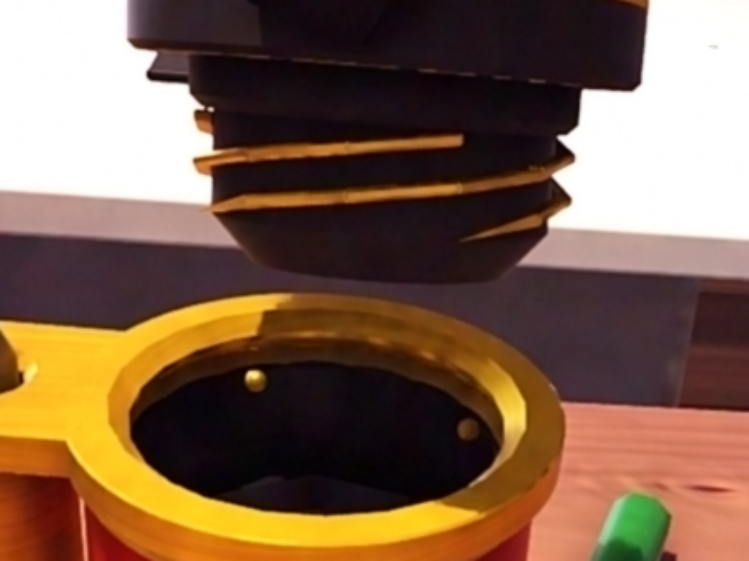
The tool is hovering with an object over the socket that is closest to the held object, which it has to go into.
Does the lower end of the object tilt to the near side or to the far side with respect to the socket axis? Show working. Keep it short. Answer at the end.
If it were straight, the object would be seen about 66° from end-on
It's seen about 83° from end-on
Its top leans 83 - 66 = 17° to the far side, so its lower end points to the near side
So: near side

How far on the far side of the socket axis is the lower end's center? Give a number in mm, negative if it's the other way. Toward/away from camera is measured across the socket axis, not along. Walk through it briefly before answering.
Lower end at (379, 265), socket at (321, 399)
Gap along the axis ≈ 15.4 mm
Pushed straight in, it lands at (372, 391)
Its miss has a component of 9.8 px to the far side
Scale that way ≈ 4.46 px/mm
Offset = 9.8 / 4.46 = 2.2 mm
So: 2.2

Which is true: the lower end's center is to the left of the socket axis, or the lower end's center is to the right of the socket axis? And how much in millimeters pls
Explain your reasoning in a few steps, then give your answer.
Lower end at (379, 265), socket at (321, 399)
Gap along the axis ≈ 15.4 mm
Pushed straight in, it lands at (372, 391)
Its miss has a component of 50.6 px right
Scale that way ≈ 9.12 px/mm
Offset = 50.6 / 9.12 = 5.5 mm
So: right, 5.5 mm

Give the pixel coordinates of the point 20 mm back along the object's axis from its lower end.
(389, 71)

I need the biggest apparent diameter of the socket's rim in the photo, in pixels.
405 px

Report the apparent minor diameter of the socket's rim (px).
199 px

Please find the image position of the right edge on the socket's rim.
(520, 407)

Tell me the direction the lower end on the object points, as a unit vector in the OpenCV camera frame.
[-0.08, 0.97, 0.22]

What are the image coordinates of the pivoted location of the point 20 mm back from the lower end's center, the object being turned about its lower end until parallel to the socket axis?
(389, 79)

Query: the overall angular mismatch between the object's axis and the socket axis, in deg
17 degrees
